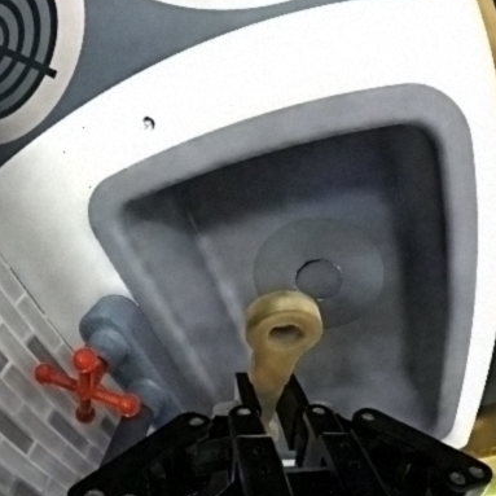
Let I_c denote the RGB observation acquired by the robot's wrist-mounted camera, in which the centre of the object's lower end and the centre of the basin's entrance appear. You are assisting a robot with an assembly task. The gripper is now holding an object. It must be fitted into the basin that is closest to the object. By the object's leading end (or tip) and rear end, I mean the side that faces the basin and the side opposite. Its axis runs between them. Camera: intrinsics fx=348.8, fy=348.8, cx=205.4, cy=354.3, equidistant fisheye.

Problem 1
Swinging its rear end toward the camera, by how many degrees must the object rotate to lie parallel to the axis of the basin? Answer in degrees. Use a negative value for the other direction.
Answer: 11
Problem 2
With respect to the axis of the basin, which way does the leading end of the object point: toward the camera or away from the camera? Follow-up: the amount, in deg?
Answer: toward, 11°
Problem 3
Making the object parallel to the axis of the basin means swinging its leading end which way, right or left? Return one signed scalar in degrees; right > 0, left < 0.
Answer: 11
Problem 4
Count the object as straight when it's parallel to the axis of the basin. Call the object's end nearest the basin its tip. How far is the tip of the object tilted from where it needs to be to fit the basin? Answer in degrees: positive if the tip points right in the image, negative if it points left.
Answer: -11°
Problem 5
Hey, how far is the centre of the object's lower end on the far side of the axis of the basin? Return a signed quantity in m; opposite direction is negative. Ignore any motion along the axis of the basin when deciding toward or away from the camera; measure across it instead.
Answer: 0.0101
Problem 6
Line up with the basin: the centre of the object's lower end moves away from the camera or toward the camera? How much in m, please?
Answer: toward, 0.0101 m
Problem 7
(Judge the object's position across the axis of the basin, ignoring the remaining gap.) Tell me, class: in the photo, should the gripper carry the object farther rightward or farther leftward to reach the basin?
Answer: It should carry it farther rightward.
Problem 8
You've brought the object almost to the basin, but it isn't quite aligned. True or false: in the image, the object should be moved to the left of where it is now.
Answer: False
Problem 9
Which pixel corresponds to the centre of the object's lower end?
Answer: (262, 396)
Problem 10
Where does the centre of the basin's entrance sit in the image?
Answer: (318, 347)
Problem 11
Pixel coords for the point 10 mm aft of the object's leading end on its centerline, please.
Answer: (264, 413)
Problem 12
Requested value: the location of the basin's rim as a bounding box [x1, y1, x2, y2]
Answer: [105, 114, 438, 453]
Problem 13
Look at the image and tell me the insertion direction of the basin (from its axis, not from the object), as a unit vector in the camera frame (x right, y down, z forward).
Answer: [0.21, -0.70, 0.68]
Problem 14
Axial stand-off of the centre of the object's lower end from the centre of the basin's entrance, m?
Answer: 0.0302 m
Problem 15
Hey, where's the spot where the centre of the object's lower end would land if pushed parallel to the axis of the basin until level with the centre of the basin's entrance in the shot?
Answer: (267, 357)
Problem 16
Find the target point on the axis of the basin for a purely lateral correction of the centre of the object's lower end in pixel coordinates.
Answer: (318, 388)
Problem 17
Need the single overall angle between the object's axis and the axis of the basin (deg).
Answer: 16°
